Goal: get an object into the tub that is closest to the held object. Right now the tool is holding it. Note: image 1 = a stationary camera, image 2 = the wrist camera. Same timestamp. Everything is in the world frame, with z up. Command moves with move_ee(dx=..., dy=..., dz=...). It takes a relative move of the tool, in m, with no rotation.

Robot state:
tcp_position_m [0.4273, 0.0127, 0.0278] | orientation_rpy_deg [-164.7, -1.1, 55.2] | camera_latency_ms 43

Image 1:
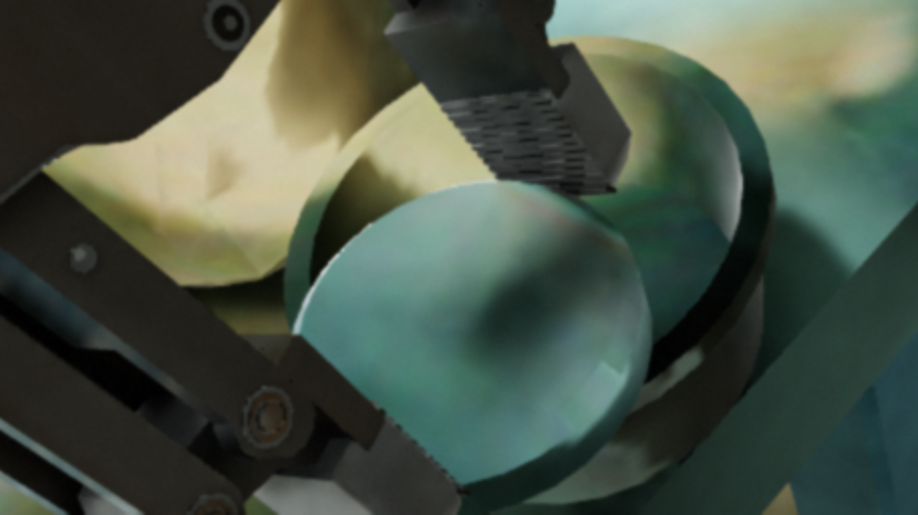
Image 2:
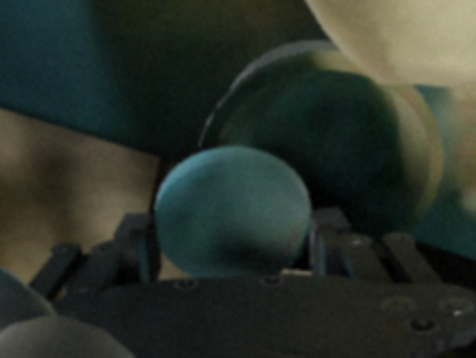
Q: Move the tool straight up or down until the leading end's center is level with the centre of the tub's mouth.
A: move_ee(dx=0.0000, dy=0.0000, dz=-0.0041)
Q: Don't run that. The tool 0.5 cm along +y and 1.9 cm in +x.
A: move_ee(dx=0.0190, dy=0.0050, dz=0.0000)
